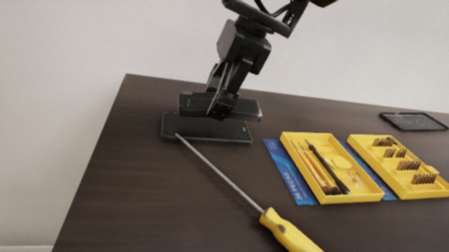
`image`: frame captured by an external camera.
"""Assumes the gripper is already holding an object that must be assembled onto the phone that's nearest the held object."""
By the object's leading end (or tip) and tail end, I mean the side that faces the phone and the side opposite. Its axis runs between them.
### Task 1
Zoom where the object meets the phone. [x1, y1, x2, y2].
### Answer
[110, 30, 310, 230]
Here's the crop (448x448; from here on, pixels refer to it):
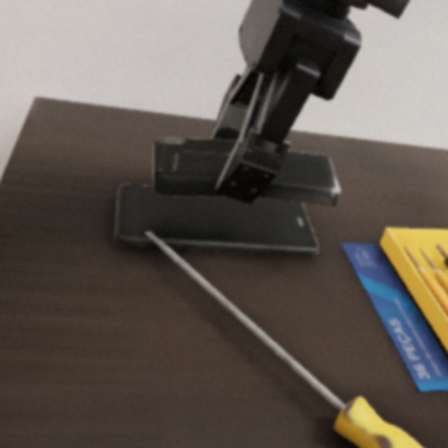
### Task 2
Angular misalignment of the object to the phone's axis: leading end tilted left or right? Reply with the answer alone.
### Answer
right
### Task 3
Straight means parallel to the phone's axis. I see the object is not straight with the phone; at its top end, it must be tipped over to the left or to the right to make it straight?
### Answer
It must be tipped to the right.
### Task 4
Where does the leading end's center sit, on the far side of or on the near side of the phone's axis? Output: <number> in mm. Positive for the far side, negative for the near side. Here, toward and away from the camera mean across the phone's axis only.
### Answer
-1
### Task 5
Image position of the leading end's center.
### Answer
x=242, y=179
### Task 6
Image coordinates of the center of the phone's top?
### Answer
x=217, y=215
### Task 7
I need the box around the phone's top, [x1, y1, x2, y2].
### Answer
[114, 182, 321, 250]
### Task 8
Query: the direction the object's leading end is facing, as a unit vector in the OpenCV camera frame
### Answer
[-0.11, 0.83, 0.55]
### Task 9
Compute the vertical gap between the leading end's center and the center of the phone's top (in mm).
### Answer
36 mm
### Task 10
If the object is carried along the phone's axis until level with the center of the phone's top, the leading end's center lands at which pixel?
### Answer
x=234, y=219
